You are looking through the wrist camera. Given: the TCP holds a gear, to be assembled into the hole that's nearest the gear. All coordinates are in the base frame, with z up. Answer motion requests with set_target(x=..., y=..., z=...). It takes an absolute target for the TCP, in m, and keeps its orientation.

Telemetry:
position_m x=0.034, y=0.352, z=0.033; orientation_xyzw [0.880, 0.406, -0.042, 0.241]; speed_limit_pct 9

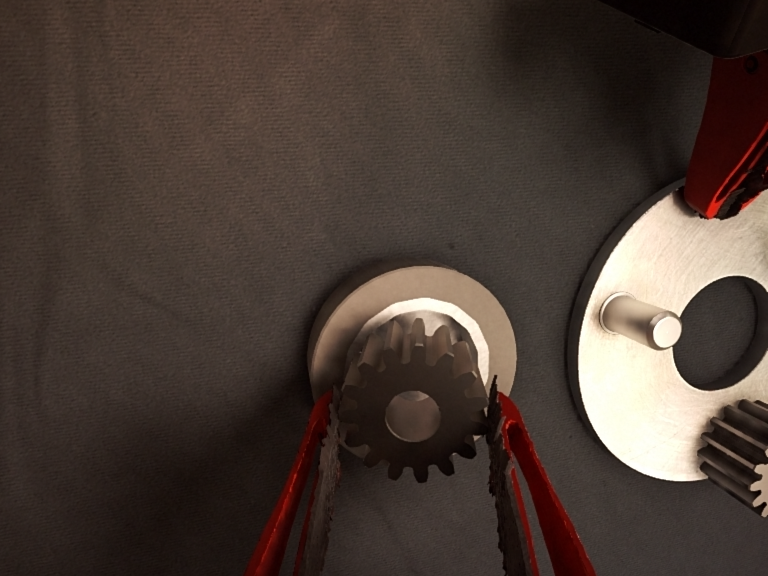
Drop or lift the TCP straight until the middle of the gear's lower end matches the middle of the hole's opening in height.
set_target(x=0.034, y=0.352, z=0.026)

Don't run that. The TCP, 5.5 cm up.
set_target(x=0.034, y=0.352, z=0.088)
